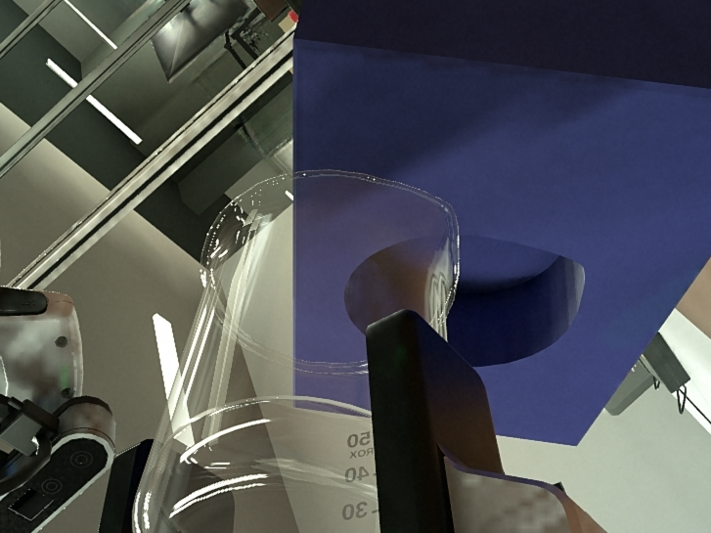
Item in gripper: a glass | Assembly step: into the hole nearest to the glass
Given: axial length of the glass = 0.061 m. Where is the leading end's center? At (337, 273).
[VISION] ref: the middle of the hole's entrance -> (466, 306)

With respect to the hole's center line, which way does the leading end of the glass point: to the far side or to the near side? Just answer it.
far side
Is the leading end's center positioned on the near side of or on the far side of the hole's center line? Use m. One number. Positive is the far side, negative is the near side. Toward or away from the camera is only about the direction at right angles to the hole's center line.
-0.0191
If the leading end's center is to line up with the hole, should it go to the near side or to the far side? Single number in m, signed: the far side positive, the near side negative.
0.0191
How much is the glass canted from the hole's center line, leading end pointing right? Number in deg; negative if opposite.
-4
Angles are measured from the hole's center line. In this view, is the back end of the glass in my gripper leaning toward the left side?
No
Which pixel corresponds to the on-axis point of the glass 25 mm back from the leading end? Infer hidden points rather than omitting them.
(327, 367)
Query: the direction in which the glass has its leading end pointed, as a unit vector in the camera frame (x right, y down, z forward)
[0.06, -0.59, 0.80]
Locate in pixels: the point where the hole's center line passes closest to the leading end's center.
(465, 340)
